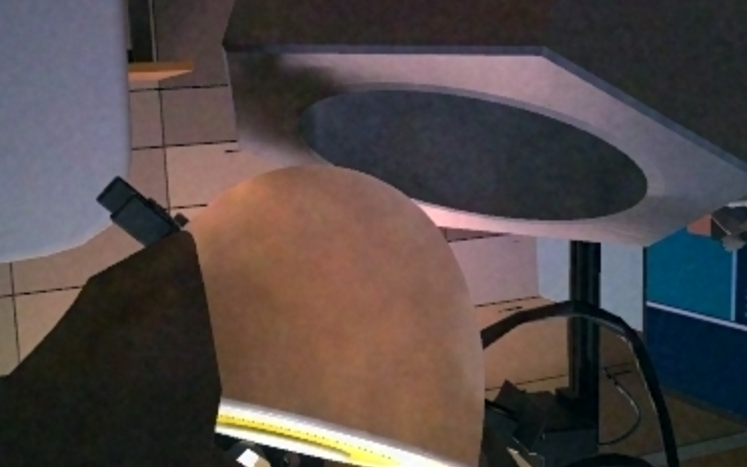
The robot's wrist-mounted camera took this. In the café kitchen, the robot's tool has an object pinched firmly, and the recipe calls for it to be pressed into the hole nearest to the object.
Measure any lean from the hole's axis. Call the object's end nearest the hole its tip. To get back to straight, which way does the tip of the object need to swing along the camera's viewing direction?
Toward the camera

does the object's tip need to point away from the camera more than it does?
no

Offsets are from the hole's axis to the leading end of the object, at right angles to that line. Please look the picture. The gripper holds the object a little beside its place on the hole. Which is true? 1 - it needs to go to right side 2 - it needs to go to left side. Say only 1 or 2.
1

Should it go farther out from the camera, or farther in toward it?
Farther in toward the camera, 1 mm.

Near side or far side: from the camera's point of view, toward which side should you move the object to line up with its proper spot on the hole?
Near side
